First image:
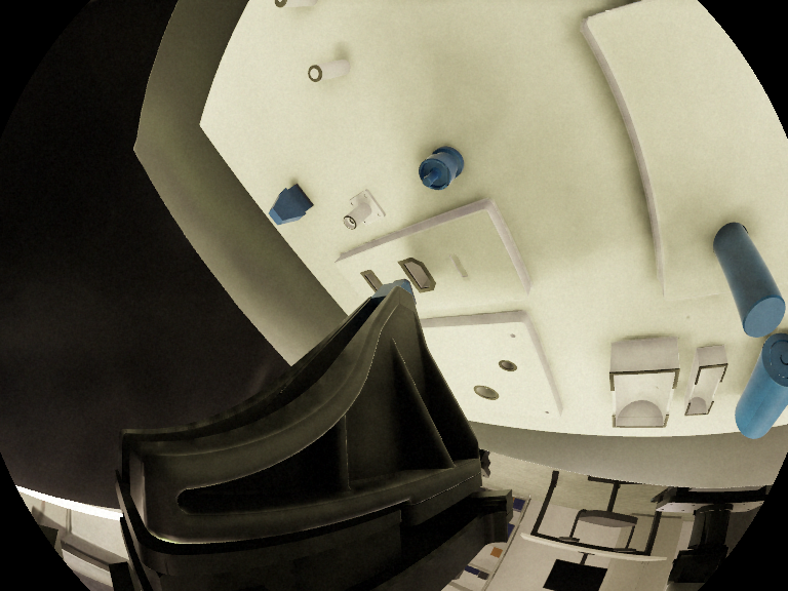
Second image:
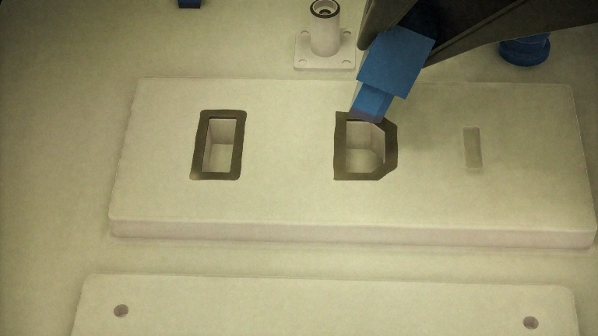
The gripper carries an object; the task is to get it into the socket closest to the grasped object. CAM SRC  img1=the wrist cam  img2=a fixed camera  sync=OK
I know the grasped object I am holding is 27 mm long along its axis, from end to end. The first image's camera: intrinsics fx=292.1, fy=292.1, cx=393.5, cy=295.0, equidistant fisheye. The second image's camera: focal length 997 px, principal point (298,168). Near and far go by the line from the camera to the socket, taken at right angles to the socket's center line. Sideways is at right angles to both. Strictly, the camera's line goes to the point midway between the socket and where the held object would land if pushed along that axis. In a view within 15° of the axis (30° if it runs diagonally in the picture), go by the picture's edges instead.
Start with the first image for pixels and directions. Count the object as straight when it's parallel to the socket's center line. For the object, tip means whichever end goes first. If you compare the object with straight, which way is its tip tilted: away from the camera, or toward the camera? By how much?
Away from the camera, 25 degrees
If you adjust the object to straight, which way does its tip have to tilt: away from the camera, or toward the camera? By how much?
Toward the camera, 25 degrees
